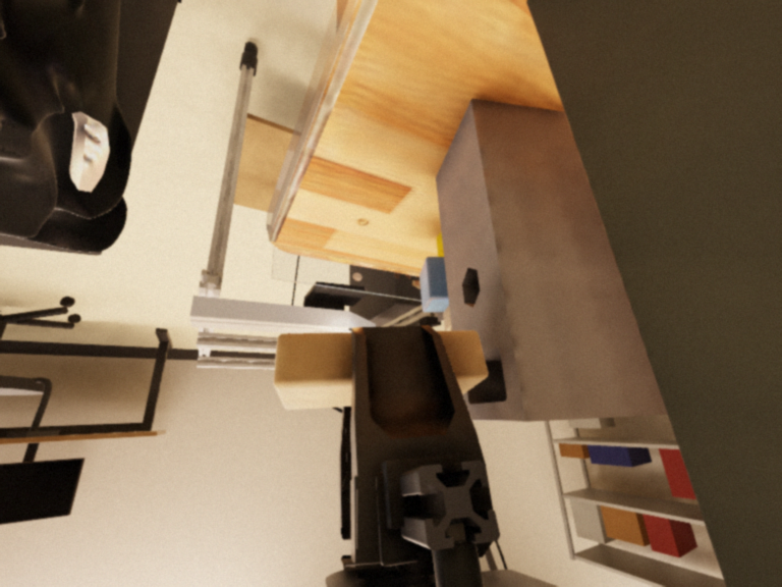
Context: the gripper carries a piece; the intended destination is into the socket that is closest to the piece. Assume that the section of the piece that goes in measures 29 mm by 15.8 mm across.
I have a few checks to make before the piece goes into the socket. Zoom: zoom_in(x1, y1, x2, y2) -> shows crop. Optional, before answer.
zoom_in(130, 110, 570, 550)
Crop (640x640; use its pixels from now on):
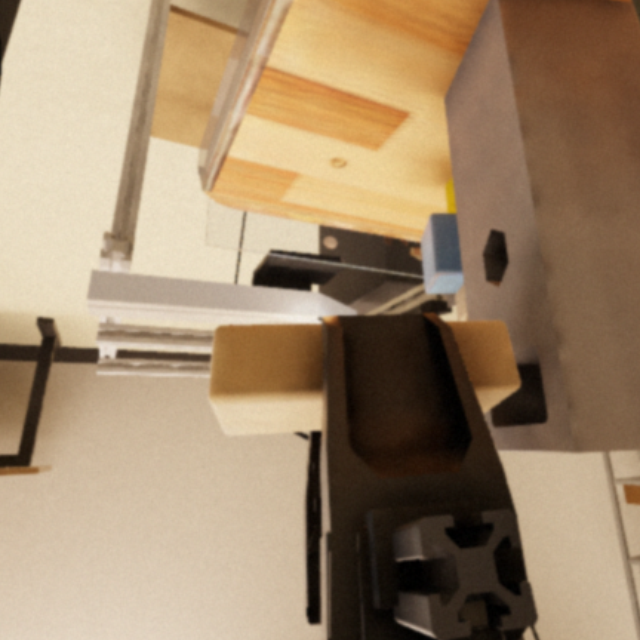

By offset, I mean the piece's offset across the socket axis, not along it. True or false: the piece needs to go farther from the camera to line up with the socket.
True

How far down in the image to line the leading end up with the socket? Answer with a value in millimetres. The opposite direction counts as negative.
+4

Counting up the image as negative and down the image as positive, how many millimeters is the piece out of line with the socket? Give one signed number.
-4 mm

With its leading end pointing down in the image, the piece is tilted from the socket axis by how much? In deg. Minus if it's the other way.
-1

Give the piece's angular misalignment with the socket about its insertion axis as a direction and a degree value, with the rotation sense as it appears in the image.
anticlockwise 11 deg

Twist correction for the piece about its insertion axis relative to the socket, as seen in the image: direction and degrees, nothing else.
clockwise 11°

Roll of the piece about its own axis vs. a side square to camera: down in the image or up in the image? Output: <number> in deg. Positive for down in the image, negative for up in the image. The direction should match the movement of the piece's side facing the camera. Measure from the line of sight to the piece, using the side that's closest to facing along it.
-18
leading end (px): [491, 373]
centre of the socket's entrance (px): [512, 389]
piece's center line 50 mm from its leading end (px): [274, 381]
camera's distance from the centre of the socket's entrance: 12.9 cm
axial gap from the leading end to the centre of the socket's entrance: 9 mm
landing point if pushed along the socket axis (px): [526, 373]
